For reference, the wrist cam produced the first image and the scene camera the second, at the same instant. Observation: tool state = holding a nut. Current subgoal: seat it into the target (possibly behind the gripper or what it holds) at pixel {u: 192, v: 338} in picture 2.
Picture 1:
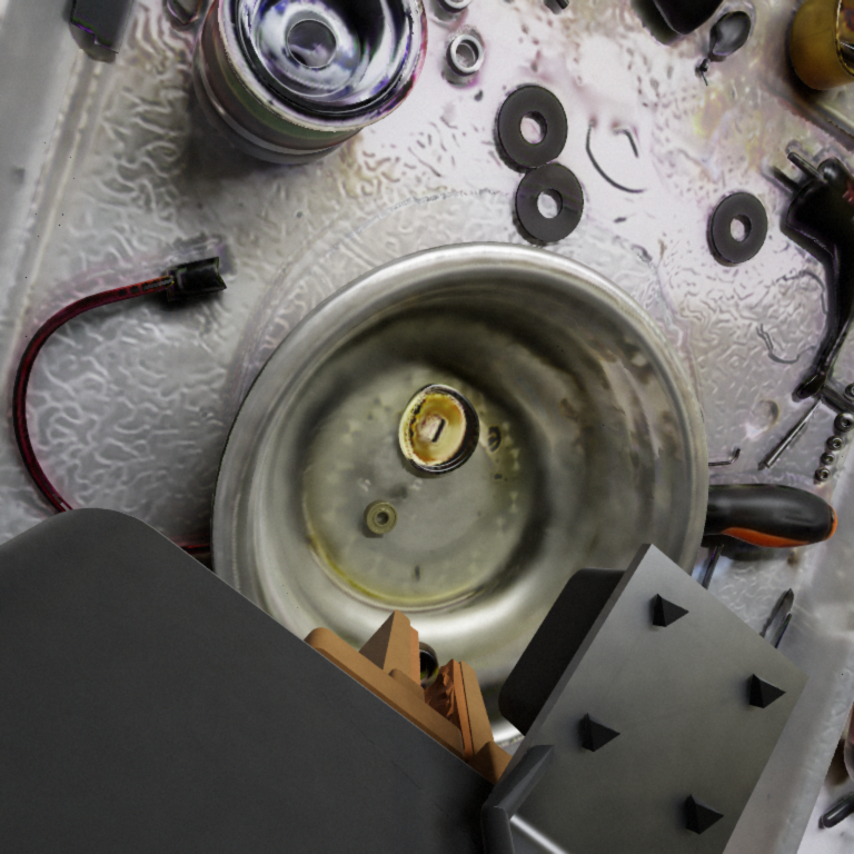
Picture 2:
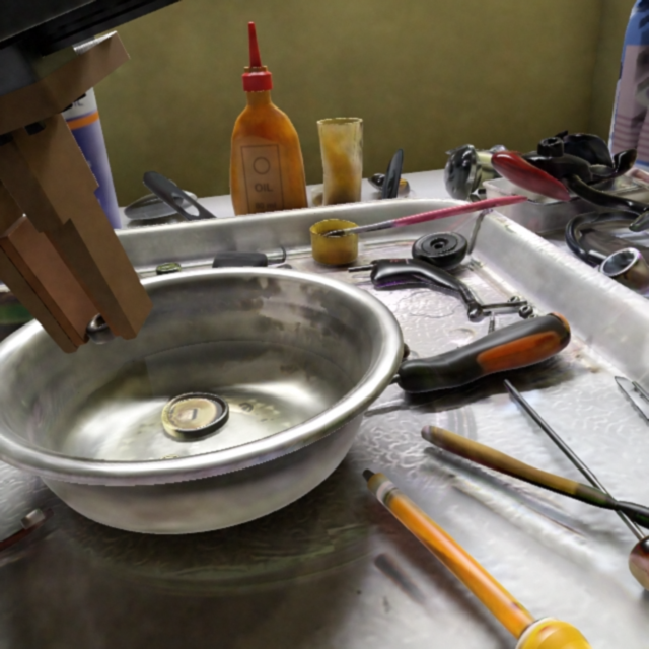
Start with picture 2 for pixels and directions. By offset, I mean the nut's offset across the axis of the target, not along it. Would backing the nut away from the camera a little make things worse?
No

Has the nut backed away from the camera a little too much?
No

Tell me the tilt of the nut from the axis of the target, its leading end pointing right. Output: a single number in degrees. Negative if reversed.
19

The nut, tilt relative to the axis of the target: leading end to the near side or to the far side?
far side
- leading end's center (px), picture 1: (415, 660)
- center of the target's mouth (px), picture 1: (492, 521)
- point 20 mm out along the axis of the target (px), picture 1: (529, 545)
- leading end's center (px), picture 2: (110, 332)
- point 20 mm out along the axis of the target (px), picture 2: (183, 284)
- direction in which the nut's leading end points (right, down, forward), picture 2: [0.35, 0.75, 0.57]
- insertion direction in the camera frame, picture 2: [0.06, 0.90, 0.44]
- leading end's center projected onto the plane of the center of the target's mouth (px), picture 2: (126, 396)
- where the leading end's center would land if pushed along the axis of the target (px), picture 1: (387, 622)
